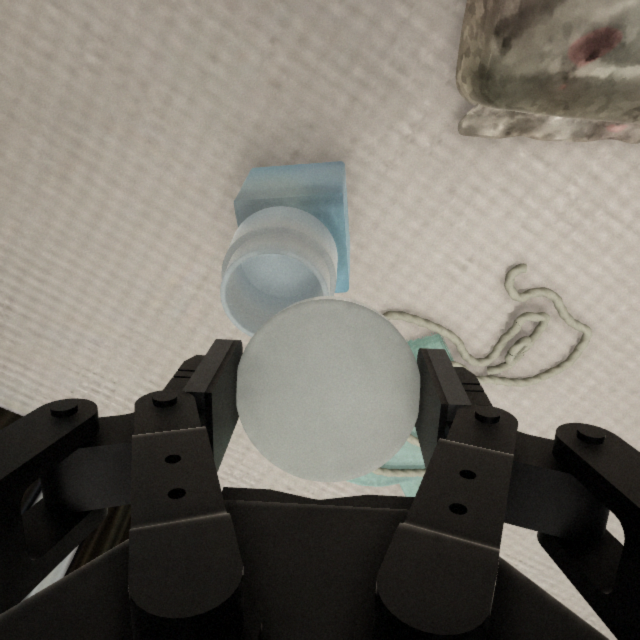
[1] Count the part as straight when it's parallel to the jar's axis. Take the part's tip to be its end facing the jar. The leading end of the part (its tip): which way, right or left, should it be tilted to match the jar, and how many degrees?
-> Left, 4°
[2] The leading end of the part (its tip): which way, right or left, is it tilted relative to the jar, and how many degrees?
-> Right, 4°
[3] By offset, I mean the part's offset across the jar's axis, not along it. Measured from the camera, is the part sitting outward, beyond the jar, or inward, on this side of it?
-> Inward
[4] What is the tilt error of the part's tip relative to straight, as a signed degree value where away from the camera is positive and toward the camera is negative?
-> +27°
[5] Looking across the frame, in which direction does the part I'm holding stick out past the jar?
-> To the right.
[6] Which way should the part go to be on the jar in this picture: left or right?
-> left
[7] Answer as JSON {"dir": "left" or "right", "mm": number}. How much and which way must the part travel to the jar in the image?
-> {"dir": "left", "mm": 23}
